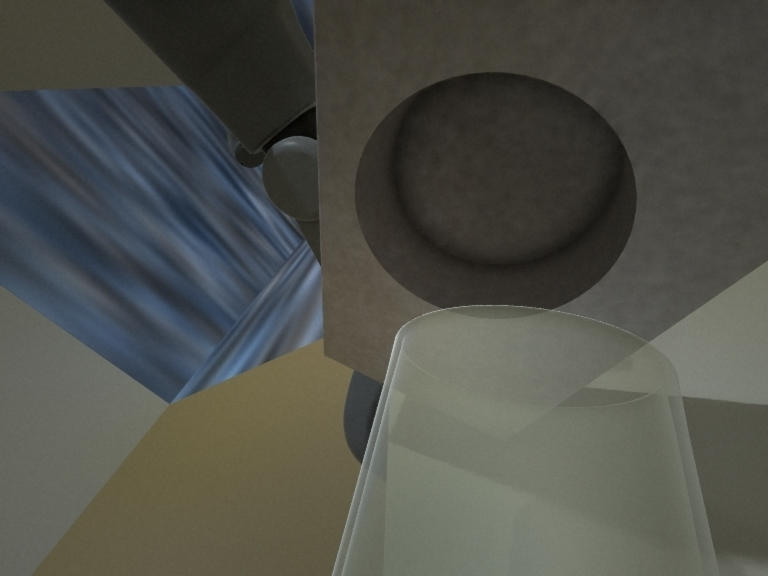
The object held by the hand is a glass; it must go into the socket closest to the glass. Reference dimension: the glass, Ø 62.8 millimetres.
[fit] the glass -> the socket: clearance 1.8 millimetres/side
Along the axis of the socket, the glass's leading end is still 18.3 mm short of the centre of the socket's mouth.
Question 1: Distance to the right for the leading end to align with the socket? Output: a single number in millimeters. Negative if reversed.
-18.6
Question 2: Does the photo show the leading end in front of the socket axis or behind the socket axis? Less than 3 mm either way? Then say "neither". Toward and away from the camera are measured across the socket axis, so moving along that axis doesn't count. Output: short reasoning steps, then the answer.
Leading end at [512, 367], socket at [470, 227]
Gap along the axis ≈ 18.3 mm
Pushed straight in, it lands at [520, 317]
Its miss has a component of 76.3 px away from the viewer
Scale that way ≈ 2.78 px/mm
Offset = 76.3 / 2.78 = 27.4 mm
Answer: Behind
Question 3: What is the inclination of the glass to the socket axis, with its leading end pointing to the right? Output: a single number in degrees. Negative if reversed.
-7
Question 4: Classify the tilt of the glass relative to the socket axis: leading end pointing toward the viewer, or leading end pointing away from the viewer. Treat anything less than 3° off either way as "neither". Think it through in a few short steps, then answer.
If it were straight, the glass would be seen about 55° from end-on
It's seen about 69° from end-on
Its rear end leans 69 - 55 = 14° away from the viewer, so its leading end points toward the viewer
Answer: Toward
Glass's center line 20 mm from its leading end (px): [507, 450]
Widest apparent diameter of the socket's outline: 282 px
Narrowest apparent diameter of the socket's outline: 245 px
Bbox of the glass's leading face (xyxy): [396, 302, 676, 408]
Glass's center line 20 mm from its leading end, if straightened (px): [500, 442]
